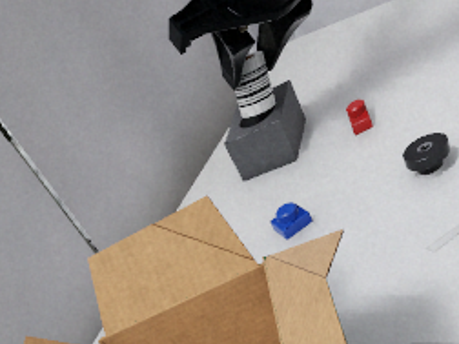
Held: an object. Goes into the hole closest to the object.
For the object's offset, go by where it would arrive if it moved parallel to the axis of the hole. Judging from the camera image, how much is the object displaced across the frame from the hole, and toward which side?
3.3 mm toward the right
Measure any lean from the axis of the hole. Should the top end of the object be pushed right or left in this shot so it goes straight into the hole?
Left.
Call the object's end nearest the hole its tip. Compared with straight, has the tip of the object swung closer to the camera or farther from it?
closer
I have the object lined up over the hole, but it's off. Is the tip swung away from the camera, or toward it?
Toward the camera.
